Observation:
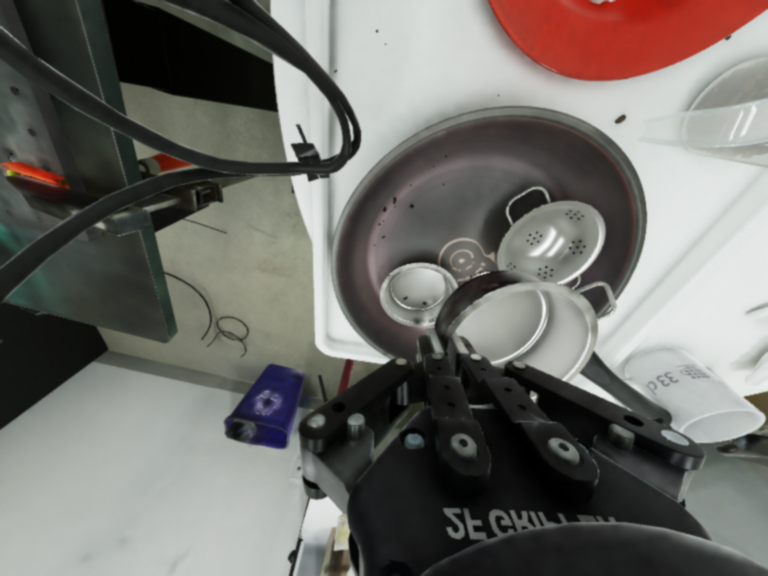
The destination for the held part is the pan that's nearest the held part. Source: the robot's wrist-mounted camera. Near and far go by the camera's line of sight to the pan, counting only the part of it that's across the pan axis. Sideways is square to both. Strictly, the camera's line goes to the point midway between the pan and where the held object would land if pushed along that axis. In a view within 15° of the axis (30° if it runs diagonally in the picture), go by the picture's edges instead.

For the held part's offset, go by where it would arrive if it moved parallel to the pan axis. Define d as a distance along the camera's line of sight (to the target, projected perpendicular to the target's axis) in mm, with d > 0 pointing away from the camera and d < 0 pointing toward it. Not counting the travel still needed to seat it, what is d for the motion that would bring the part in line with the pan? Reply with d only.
18

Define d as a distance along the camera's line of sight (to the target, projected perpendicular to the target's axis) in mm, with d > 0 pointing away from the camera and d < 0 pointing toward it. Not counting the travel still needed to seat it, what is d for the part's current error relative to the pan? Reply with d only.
-18

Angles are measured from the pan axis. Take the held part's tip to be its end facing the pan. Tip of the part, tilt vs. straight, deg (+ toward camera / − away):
-5°

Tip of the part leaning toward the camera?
No

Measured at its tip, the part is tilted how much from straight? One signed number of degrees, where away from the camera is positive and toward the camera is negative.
+5°

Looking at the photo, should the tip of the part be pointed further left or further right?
It should be pointed further right.
